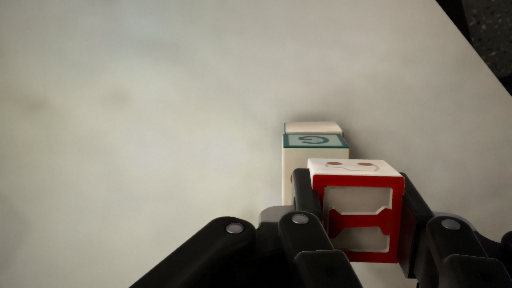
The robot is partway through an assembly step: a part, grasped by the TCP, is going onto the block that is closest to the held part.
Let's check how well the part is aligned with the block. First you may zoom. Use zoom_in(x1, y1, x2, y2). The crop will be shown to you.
zoom_in(260, 90, 430, 260)
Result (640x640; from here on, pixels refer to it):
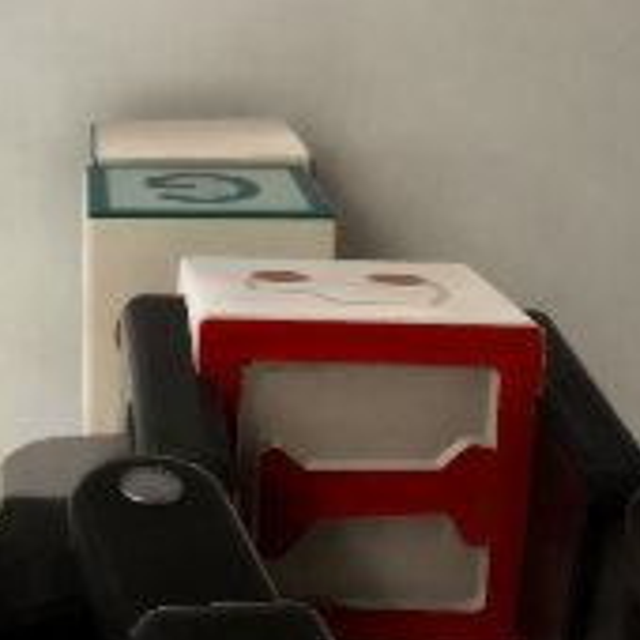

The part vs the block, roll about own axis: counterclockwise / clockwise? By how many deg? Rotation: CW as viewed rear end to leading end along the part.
clockwise, 1°

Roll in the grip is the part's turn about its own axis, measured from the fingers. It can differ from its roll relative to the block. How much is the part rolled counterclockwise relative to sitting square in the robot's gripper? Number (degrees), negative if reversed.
+1

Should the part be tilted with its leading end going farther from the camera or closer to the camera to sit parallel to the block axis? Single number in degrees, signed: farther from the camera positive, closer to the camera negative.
-4
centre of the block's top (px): [210, 336]
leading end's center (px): [316, 397]
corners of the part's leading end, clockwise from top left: [178, 254], [468, 261], [452, 538], [170, 529]
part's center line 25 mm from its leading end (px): [354, 470]
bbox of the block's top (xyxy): [83, 213, 341, 455]
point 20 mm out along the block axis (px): [224, 391]
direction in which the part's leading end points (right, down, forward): [0.05, -0.15, 0.99]
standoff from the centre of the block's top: 25.0 mm
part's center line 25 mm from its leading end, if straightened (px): [355, 490]
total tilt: 4°
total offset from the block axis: 9.3 mm
